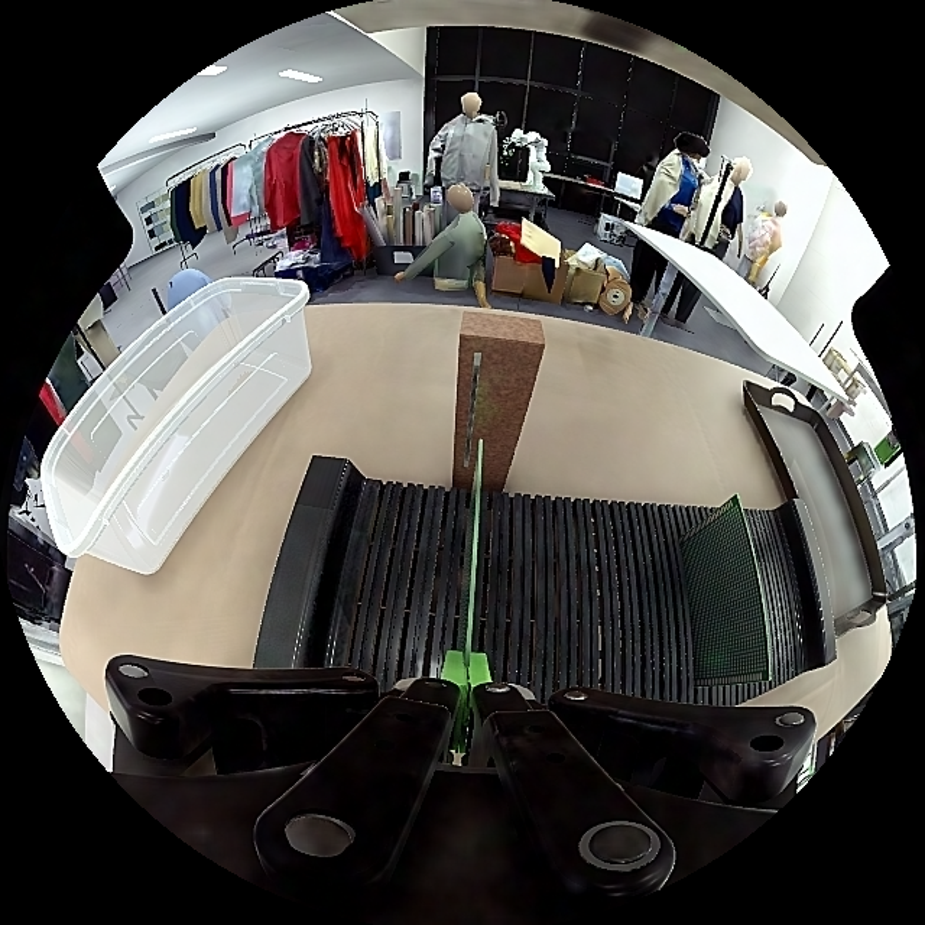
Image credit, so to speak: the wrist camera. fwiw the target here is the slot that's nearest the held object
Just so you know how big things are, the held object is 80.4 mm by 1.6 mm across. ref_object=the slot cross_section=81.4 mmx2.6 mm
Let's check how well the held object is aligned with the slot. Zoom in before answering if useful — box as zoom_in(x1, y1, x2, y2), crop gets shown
zoom_in(280, 280, 780, 780)
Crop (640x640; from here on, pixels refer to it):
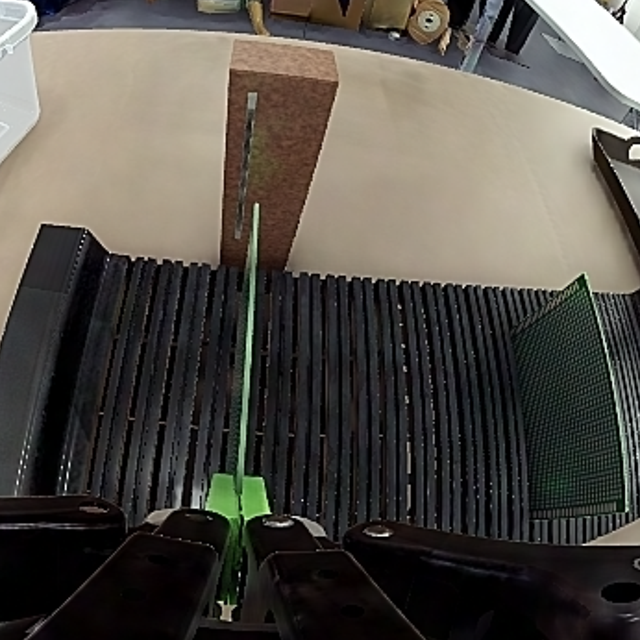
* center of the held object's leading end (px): (246, 269)
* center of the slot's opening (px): (243, 179)
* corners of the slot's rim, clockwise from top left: (247, 108), (254, 109), (240, 231), (235, 230)
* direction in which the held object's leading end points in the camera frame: [0.07, -0.72, 0.69]
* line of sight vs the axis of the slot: 48°
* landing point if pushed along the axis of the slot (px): (251, 210)
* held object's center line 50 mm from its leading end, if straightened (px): (238, 378)
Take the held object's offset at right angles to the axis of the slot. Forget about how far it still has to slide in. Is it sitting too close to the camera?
No
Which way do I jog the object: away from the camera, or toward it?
toward
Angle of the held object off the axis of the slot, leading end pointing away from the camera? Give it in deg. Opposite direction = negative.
9
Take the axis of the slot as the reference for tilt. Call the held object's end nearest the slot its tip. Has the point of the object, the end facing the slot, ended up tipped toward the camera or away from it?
Away from it
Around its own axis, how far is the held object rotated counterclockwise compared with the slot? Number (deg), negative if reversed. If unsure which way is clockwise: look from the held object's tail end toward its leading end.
0
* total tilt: 9°
